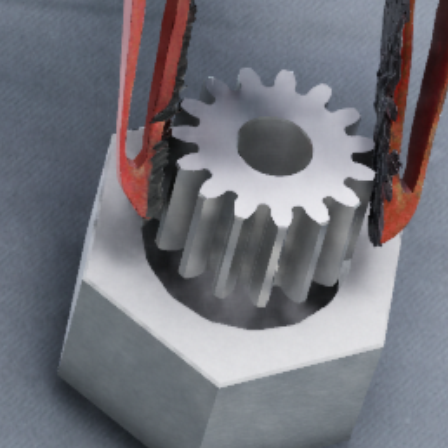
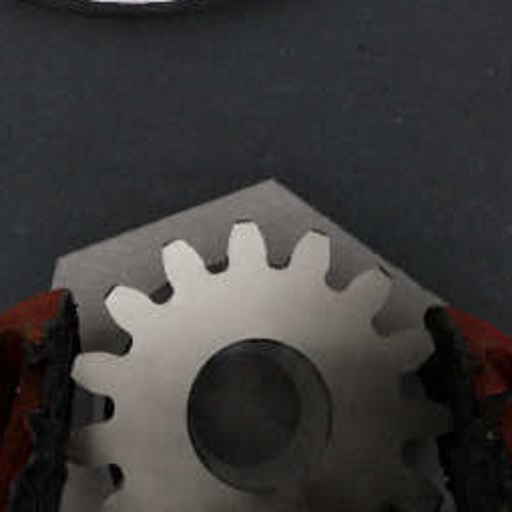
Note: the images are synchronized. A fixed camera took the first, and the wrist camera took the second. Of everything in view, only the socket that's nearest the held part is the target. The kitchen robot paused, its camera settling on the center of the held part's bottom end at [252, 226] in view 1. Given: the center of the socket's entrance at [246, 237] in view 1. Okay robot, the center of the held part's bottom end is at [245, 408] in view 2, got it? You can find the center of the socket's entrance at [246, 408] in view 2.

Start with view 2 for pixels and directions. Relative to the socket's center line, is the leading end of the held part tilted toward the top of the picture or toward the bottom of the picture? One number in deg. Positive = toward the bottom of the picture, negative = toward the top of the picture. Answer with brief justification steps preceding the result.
Leading end at [245, 408]
20 mm back along its center line: [256, 412]
If it were straight, that would be at [258, 387]
The difference has a component of 25.1 px toward the bottom of the picture
At about 9.11 px/mm, that's 25.1 / 9.11 = 2.8 mm
Its top leans asin(2.8 / 20) = 8° that way, so its leading end points toward the top of the picture
So: -8

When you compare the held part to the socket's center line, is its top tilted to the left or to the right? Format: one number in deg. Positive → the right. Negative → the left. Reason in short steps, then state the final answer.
Leading end at [245, 408]
20 mm back along its center line: [256, 412]
If it were straight, that would be at [258, 387]
The difference has a component of 2.2 px to the left
At about 8.7 px/mm, that's 2.2 / 8.7 = 0.3 mm
Its top leans asin(0.3 / 20) = 1° that way, so its leading end points to the right
So: -1

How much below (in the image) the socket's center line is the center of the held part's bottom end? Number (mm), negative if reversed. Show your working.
Leading end at [245, 408], socket at [246, 408]
Gap along the axis ≈ 4.0 mm
Pushed straight in, it lands at [243, 411]
Its miss has a component of 3.1 px toward the bottom of the picture
Scale that way ≈ 7.36 px/mm
Offset = 3.1 / 7.36 = 0.4 mm
So: 0.4
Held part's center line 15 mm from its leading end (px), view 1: [265, 179]
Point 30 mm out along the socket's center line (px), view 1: [271, 159]
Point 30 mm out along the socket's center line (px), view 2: [266, 375]
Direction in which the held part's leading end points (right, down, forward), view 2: [-0.04, 0.29, 0.96]
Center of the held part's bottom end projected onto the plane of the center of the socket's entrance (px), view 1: [248, 236]
